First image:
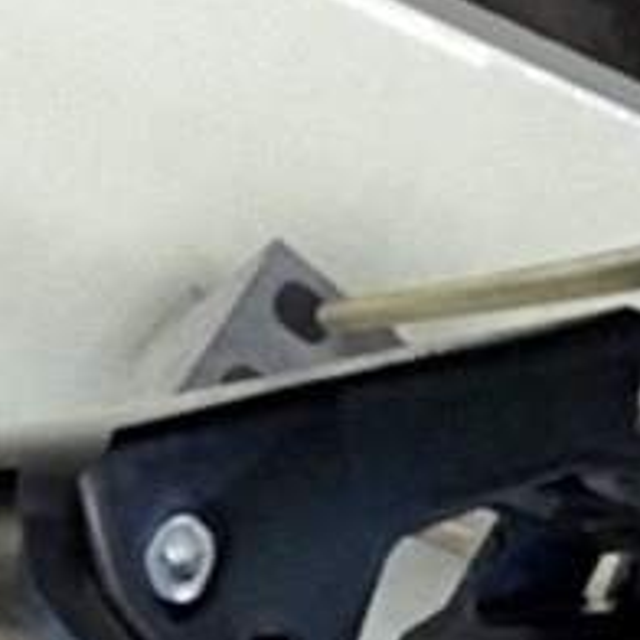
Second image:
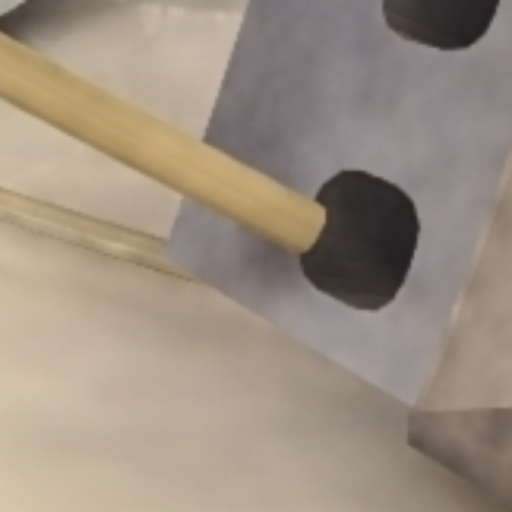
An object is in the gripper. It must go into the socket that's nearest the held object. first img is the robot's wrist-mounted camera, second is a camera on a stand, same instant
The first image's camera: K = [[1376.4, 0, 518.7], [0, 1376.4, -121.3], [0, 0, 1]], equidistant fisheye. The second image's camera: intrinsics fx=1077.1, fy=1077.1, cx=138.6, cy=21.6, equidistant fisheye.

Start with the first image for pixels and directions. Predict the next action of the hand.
Tilt the object's tail end 18 deg up in the image and 7 deg away from the camera, pivoting on its leading end. Shift the object 3.3 mm up in the image. Then slide it straight in.

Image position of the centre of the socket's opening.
(304, 311)

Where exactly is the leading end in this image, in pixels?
(329, 317)

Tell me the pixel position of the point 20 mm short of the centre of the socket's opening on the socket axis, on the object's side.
(370, 259)

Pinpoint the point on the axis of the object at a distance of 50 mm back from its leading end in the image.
(554, 284)

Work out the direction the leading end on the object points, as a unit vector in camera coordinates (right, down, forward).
[-0.72, 0.31, 0.62]

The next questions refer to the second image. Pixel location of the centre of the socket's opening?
(356, 240)

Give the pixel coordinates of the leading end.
(303, 226)

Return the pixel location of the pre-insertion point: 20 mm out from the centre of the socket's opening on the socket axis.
(161, 205)

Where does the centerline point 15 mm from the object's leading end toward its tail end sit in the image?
(147, 144)

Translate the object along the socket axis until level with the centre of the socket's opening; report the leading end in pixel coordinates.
(323, 230)

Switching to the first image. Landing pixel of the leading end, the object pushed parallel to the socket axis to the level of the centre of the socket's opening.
(321, 323)

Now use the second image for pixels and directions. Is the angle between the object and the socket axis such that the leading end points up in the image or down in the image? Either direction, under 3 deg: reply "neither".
Down

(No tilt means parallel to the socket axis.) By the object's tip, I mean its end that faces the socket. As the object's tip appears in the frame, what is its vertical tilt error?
Tip tilted down

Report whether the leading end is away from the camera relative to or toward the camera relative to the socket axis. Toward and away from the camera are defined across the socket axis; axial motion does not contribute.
Away
